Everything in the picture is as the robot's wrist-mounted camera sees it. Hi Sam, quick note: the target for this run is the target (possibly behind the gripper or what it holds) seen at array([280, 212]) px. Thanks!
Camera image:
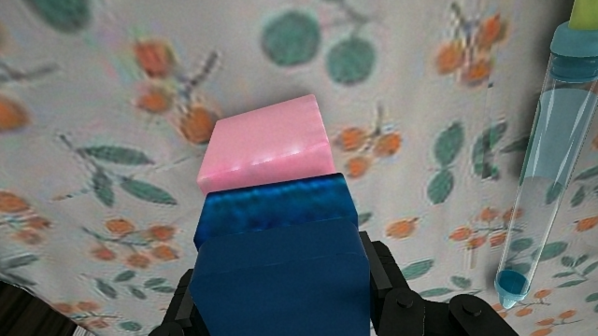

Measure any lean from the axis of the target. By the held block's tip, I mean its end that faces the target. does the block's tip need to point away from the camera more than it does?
no

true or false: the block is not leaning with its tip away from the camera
false

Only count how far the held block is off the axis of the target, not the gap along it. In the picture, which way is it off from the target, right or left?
right

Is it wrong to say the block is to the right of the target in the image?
No

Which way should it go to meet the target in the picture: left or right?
Left

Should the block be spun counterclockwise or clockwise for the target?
Counterclockwise
